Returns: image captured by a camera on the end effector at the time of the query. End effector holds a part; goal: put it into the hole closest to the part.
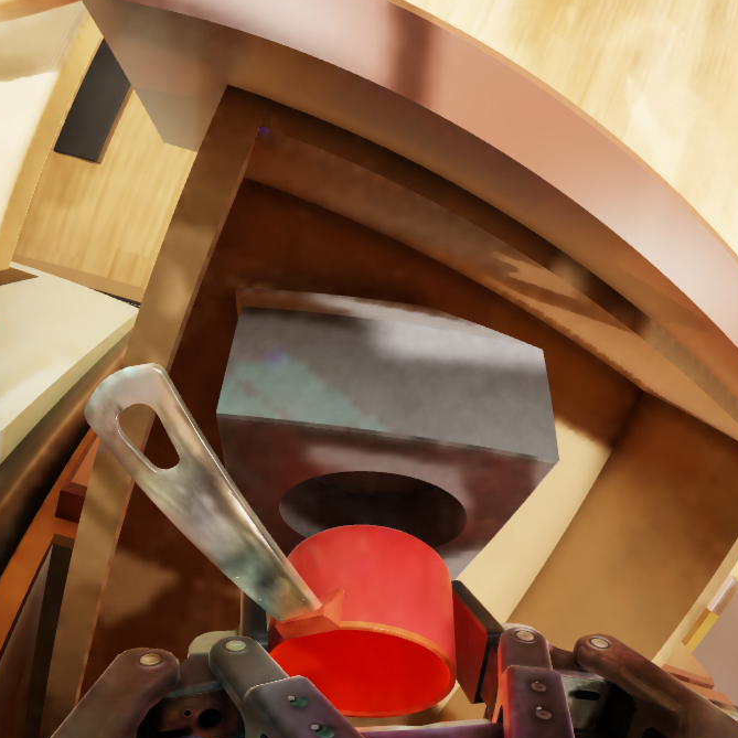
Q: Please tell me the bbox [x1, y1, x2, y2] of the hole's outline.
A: [279, 471, 467, 554]

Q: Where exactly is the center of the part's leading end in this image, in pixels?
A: (366, 575)

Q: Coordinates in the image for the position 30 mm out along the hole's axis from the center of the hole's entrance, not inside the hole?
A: (364, 621)

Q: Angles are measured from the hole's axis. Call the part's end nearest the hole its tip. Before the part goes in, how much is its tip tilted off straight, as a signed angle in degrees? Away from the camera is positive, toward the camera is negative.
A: +18.2°

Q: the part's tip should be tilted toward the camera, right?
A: yes

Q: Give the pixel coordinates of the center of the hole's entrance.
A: (372, 518)

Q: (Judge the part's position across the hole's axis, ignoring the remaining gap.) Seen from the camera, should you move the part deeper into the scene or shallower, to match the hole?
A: Shallower

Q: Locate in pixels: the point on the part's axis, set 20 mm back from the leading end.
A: (362, 631)

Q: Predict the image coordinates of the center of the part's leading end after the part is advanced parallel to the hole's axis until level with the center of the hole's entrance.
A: (369, 541)
